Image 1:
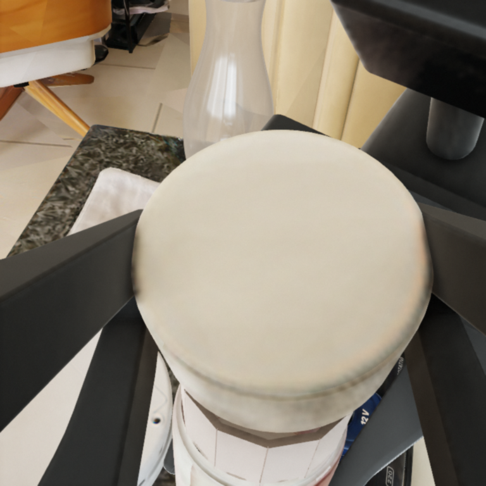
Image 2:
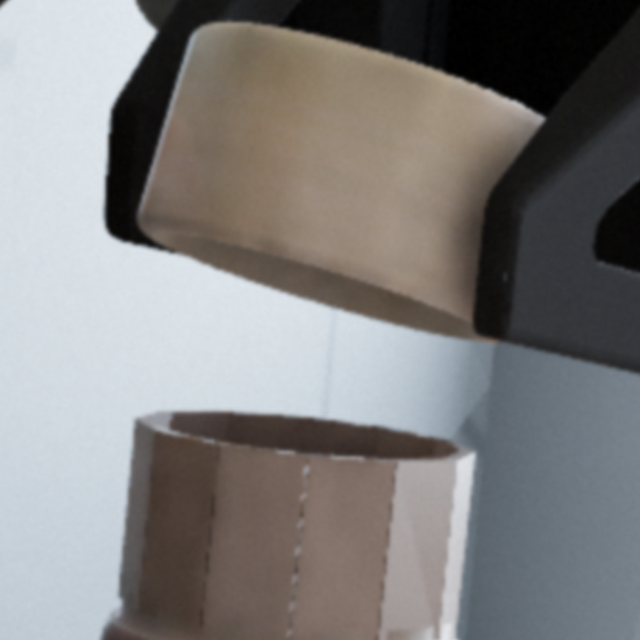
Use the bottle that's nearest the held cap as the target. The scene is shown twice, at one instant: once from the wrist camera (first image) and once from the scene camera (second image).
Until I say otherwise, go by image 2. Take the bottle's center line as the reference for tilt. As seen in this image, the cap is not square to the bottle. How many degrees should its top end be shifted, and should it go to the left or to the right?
11.5 degrees, to the left
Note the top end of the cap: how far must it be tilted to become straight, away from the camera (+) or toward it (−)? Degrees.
-9.3°
